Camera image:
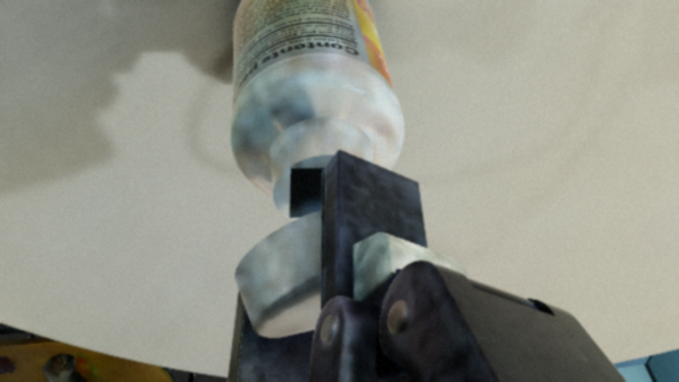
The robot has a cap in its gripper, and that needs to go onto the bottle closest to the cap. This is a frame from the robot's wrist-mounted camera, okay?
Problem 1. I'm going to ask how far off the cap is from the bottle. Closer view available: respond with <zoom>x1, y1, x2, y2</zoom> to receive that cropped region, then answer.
<zoom>100, 0, 450, 350</zoom>
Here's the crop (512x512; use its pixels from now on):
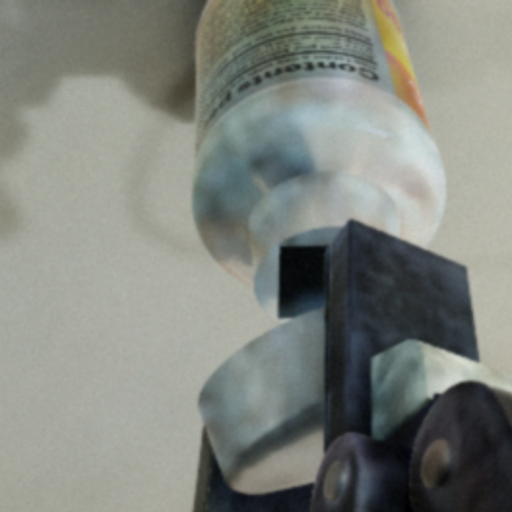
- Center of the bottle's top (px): (330, 283)
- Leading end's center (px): (315, 365)
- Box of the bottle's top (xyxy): [254, 226, 406, 332]
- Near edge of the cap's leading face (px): (316, 308)
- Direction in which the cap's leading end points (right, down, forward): [-0.40, -0.81, 0.44]
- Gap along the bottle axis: 32.7 mm
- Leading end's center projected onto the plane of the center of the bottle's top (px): (300, 227)
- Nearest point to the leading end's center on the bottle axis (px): (348, 418)

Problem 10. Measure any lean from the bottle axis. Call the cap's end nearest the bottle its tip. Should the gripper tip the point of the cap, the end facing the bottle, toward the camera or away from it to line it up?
Away from it

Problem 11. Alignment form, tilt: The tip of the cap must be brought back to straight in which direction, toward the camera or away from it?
The tip must be brought back 16° away from the camera.

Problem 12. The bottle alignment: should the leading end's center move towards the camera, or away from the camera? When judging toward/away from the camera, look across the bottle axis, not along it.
Away

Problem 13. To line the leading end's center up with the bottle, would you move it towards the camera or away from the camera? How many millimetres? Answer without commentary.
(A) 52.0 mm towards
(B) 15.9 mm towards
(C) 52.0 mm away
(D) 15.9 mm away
D
